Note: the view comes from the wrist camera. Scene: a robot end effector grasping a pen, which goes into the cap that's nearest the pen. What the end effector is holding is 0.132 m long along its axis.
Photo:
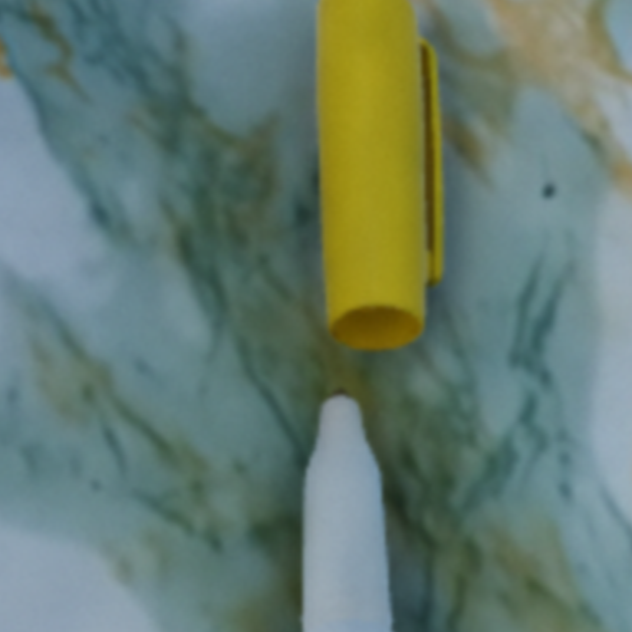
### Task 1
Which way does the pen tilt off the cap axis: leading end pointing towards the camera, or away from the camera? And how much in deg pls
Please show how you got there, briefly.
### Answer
If it were straight, the pen would be seen about 64° from end-on
It's seen about 49° from end-on
Its tail end leans 64 - 49 = 15° towards the camera, so its leading end points away from the camera
Answer: away, 15°
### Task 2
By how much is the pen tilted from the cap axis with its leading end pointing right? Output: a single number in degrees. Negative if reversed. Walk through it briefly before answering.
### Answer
Leading end at [339, 390]
20 mm back along its center line: [344, 538]
If it were straight, that would be at [343, 559]
The difference has a component of 2.3 px right
At about 9.43 px/mm, that's 2.3 / 9.43 = 0.2 mm
Its tail end leans asin(0.2 / 20) = 1° that way, so its leading end points left
Answer: -1
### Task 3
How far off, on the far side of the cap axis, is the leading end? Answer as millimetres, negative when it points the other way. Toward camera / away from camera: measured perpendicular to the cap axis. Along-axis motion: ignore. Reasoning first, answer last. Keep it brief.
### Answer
Leading end at [339, 390], cap at [376, 328]
Gap along the axis ≈ 5.4 mm
Pushed straight in, it lands at [338, 346]
Its miss has a component of 16.4 px away from the camera
Scale that way ≈ 4.41 px/mm
Offset = 16.4 / 4.41 = 3.7 mm
Answer: 3.7
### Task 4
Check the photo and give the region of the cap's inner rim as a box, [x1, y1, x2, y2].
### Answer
[334, 306, 419, 349]
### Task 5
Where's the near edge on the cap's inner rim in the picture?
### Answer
[376, 306]
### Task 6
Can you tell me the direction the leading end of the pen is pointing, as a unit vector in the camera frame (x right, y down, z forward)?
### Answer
[-0.01, -0.87, 0.49]
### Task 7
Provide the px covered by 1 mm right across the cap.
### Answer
9.1
